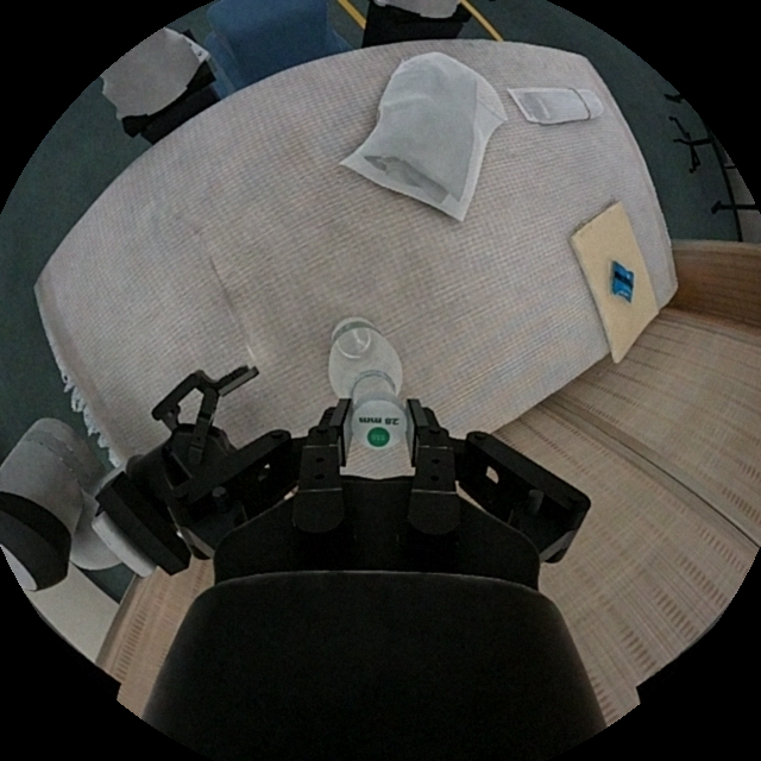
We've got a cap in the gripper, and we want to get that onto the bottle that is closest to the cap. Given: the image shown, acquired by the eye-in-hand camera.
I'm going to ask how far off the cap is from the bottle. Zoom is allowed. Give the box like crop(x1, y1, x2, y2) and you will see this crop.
crop(310, 350, 430, 470)
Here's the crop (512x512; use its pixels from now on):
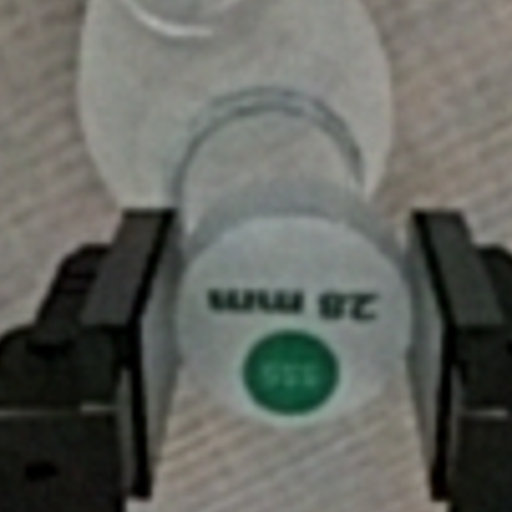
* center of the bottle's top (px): (277, 223)
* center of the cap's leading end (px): (292, 282)
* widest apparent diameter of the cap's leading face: 230 px
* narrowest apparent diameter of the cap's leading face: 210 px
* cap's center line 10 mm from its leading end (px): (292, 313)
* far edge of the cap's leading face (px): (327, 379)
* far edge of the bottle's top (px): (305, 300)
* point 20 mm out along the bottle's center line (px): (297, 278)
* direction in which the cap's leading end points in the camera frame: [0.00, -0.28, 0.96]
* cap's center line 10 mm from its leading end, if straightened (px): (304, 313)
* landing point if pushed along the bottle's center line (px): (277, 238)
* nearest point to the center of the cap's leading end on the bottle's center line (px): (292, 266)

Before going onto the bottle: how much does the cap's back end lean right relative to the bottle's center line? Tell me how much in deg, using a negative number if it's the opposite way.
-8

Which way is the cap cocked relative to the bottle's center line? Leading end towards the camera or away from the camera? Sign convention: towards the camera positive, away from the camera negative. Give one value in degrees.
-3

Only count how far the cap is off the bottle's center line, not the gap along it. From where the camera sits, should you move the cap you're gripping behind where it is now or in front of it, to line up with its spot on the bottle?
In front

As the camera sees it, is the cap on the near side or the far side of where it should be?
the far side
